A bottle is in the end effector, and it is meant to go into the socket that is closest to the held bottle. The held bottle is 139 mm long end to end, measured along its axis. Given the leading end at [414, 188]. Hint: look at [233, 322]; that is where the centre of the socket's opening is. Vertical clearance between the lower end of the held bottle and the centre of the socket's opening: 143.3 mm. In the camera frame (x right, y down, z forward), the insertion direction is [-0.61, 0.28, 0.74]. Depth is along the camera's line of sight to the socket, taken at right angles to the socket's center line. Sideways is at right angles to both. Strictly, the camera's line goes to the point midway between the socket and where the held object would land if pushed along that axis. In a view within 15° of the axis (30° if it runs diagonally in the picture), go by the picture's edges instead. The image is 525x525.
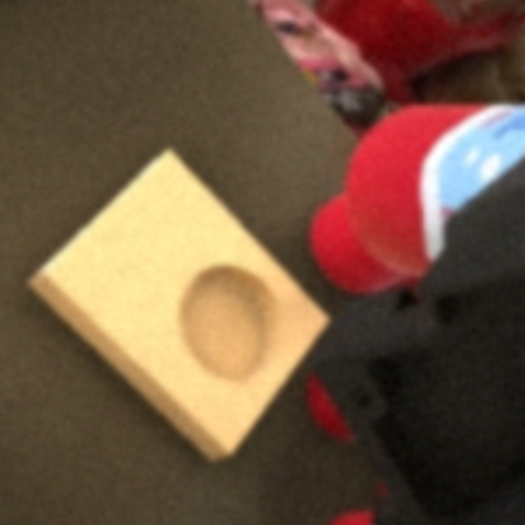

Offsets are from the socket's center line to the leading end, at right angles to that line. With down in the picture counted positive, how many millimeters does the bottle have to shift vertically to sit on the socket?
11 mm
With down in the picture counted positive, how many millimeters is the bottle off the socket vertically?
-11 mm
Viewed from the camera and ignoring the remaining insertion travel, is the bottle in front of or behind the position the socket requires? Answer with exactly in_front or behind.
in_front
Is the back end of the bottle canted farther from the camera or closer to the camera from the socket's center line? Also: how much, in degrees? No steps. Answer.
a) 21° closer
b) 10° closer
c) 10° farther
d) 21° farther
a
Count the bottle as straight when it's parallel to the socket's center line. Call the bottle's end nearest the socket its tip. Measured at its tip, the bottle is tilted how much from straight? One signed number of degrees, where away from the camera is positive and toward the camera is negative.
+21°
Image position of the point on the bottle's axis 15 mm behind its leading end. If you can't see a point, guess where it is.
[441, 192]
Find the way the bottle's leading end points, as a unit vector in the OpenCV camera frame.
[-0.45, -0.14, 0.88]
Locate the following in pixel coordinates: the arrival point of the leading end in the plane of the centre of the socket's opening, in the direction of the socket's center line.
[179, 317]
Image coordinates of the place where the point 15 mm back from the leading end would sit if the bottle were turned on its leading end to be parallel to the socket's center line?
[449, 169]
